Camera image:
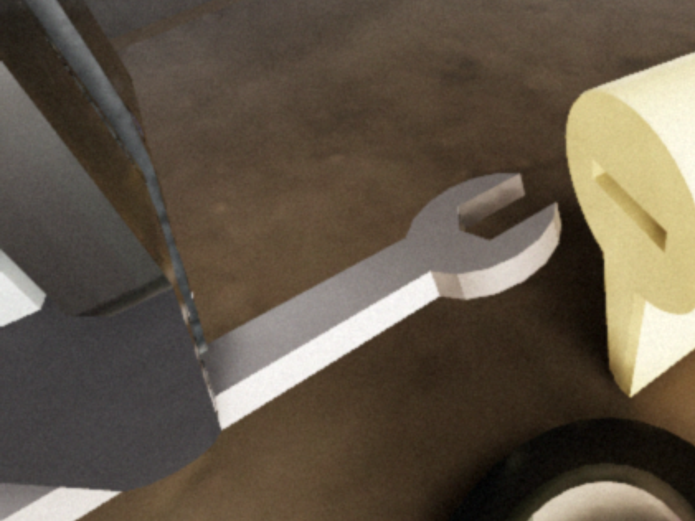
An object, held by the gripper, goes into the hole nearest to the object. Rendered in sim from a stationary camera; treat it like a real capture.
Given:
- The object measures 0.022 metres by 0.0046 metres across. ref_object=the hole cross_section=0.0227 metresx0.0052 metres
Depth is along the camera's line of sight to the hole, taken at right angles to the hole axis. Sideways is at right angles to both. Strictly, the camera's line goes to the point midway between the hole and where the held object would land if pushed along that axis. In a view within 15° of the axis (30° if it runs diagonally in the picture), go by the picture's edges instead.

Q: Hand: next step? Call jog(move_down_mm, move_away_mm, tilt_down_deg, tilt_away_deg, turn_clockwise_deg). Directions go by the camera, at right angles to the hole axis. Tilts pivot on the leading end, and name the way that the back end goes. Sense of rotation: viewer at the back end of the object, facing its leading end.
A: jog(7.1, 5.0, -5, 1, 10)

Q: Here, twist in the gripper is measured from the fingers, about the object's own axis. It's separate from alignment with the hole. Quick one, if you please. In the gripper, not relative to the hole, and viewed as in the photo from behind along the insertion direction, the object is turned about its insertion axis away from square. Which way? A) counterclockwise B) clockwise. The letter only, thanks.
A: A

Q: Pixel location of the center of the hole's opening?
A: (626, 202)

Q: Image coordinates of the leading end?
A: (539, 198)

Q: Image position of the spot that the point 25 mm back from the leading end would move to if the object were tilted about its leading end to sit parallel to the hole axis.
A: (375, 273)

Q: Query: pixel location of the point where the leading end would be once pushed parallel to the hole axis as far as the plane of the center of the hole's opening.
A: (620, 161)
